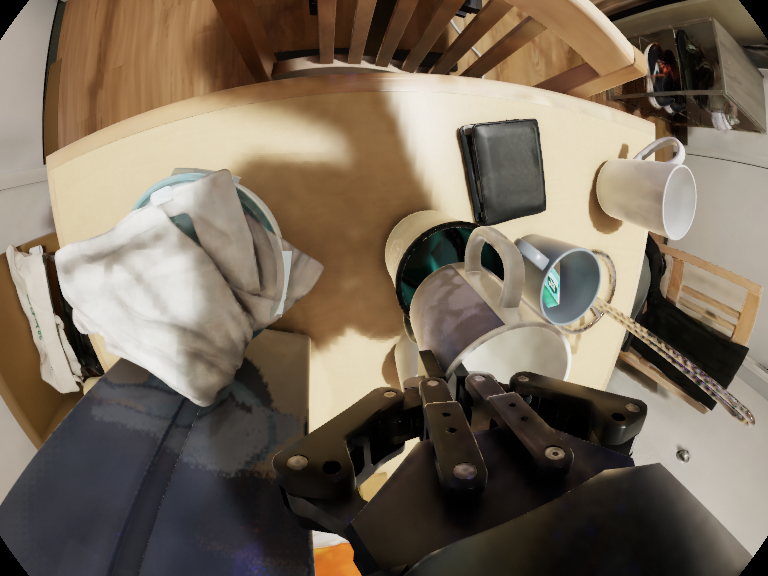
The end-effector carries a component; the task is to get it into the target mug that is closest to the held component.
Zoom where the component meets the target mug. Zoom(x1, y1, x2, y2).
zoom(340, 190, 570, 420)
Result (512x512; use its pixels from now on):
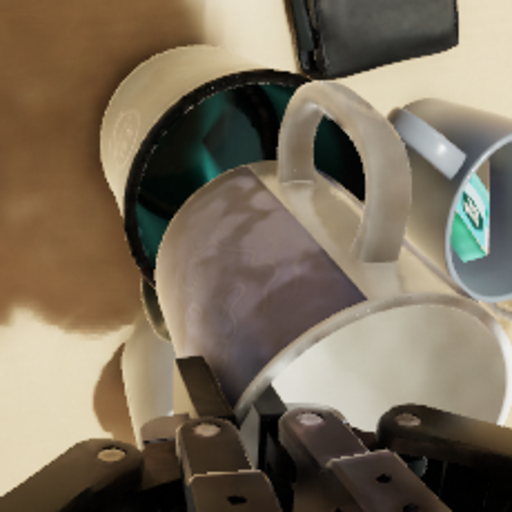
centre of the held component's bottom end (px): [263, 264]
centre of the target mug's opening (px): [258, 204]
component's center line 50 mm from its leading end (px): [315, 343]
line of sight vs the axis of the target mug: 30°
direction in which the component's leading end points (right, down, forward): [-0.09, -0.38, 0.92]
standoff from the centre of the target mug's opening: 33.7 mm
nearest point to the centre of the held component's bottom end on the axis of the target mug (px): [292, 240]
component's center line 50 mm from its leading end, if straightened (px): [324, 341]
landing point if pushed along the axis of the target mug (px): [232, 226]
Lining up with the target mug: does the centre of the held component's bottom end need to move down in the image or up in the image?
up
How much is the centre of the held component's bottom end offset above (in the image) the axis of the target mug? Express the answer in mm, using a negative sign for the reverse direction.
-8.5
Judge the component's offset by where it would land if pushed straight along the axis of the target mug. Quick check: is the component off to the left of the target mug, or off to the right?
It's off to the left.
